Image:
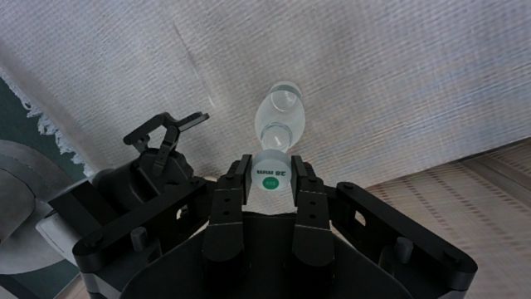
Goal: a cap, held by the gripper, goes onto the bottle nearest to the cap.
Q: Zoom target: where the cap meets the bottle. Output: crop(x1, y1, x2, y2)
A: crop(230, 120, 330, 220)
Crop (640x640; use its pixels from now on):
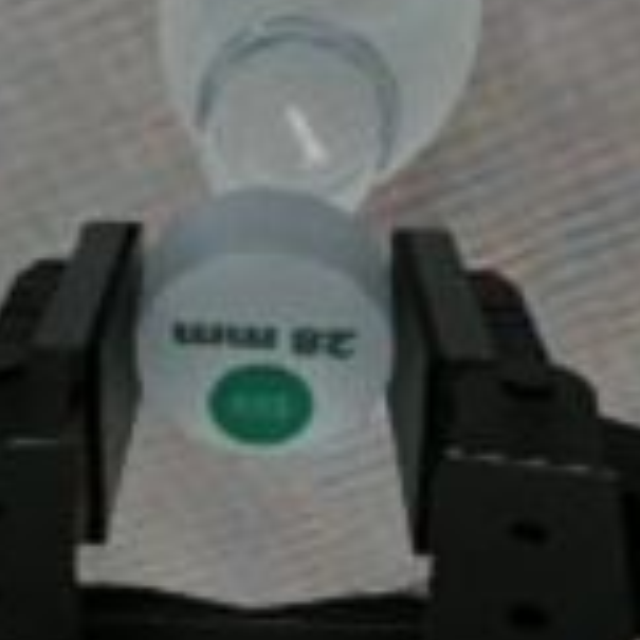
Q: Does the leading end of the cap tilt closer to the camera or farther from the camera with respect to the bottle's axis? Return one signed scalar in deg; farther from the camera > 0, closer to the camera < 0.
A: -6
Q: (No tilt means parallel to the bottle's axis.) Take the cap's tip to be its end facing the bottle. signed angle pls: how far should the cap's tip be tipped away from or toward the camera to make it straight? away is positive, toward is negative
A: +6°
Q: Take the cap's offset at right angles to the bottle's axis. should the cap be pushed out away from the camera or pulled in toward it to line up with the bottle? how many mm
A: pulled in toward the camera, 5 mm
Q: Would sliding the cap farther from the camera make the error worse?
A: Yes
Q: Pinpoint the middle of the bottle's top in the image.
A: (289, 154)
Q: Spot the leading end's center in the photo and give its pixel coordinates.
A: (265, 292)
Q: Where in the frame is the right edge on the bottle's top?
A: (377, 173)
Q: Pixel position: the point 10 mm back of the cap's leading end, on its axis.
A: (264, 341)
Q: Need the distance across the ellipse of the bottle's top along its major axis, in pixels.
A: 179 px
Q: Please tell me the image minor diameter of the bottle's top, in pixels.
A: 165 px
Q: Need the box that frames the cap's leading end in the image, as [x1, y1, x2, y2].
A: [140, 185, 390, 390]
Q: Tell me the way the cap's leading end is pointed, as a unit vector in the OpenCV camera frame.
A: [0.04, -0.51, 0.86]
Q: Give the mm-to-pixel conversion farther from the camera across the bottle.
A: 6.4
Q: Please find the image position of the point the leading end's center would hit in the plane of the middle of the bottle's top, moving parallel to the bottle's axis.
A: (287, 185)
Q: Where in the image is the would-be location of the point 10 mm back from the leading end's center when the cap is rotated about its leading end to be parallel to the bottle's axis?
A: (257, 332)
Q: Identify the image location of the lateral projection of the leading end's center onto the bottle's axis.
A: (266, 257)
